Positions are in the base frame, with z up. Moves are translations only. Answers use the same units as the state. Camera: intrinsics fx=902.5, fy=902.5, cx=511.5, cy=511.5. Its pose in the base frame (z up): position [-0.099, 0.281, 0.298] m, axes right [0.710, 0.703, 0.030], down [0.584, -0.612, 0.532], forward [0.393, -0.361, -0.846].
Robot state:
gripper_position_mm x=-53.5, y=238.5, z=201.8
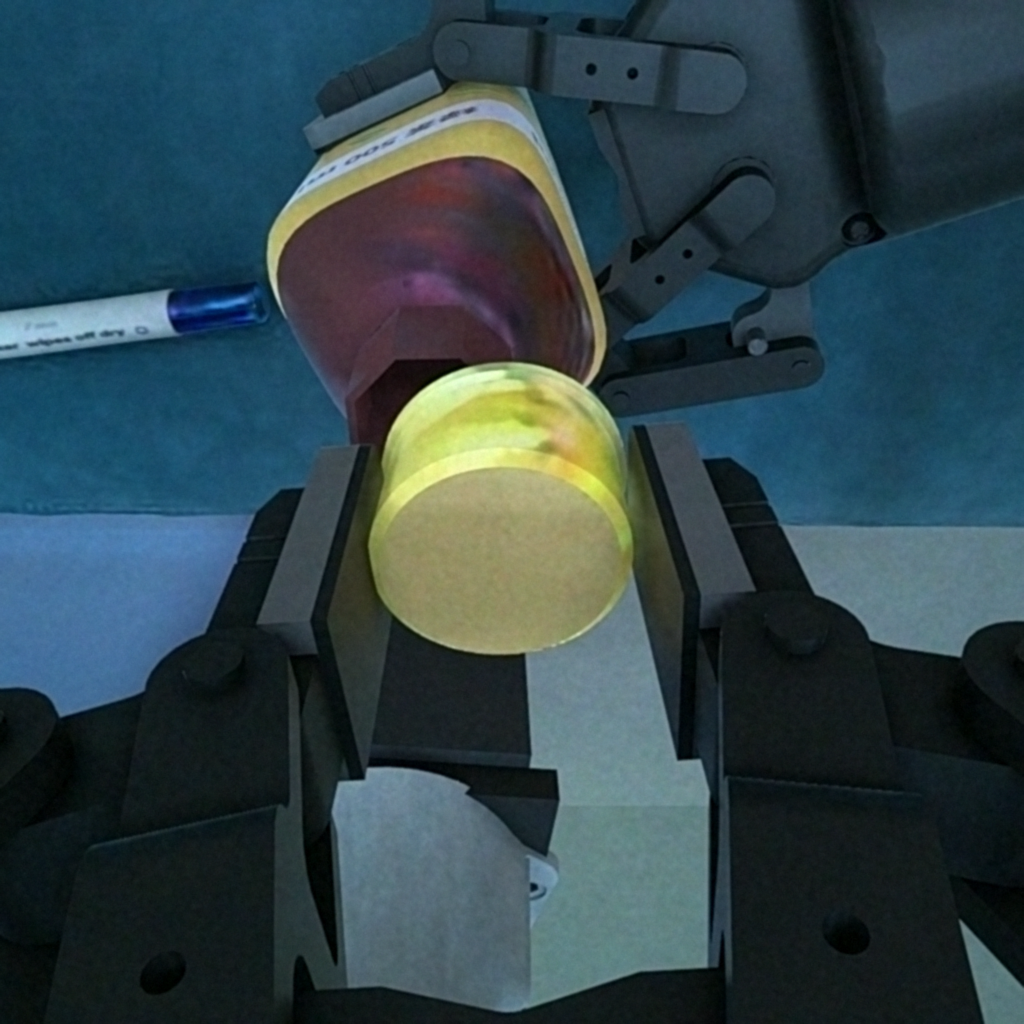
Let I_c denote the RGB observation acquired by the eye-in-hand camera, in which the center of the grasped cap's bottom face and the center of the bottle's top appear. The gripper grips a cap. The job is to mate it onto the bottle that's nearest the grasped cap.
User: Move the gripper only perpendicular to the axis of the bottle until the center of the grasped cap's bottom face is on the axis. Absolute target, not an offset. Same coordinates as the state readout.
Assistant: x=-59.8, y=229.6, z=201.8
